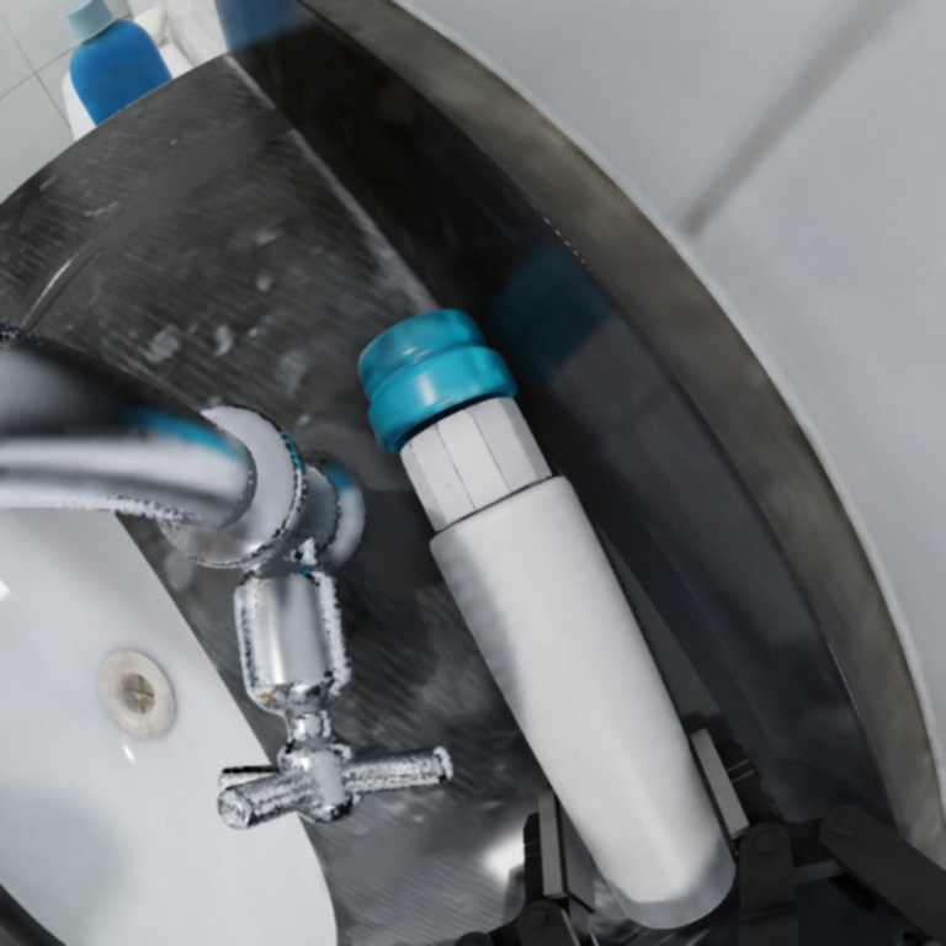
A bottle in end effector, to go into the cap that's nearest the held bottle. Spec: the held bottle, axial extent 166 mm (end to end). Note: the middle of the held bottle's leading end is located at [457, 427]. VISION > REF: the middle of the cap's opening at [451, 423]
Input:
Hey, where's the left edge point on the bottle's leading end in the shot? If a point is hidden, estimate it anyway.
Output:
[400, 455]

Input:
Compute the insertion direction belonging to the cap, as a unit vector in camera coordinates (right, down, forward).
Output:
[-0.42, -0.90, 0.10]

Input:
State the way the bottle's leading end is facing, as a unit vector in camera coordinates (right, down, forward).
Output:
[-0.44, -0.89, 0.11]

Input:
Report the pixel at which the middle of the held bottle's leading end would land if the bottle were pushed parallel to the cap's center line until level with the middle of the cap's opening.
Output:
[454, 423]

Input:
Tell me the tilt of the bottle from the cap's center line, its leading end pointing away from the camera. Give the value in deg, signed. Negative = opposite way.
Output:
0

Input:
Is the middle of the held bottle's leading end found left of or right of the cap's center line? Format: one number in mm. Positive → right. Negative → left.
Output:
1

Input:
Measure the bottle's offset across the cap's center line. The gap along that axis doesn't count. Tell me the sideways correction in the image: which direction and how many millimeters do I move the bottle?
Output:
Left, 1 mm

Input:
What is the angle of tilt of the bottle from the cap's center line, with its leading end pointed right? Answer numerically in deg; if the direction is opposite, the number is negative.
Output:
-1

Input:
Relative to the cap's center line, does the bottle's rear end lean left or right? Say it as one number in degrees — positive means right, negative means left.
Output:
1

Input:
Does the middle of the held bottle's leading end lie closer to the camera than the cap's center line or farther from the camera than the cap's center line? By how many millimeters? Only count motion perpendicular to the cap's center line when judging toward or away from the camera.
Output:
2 mm farther
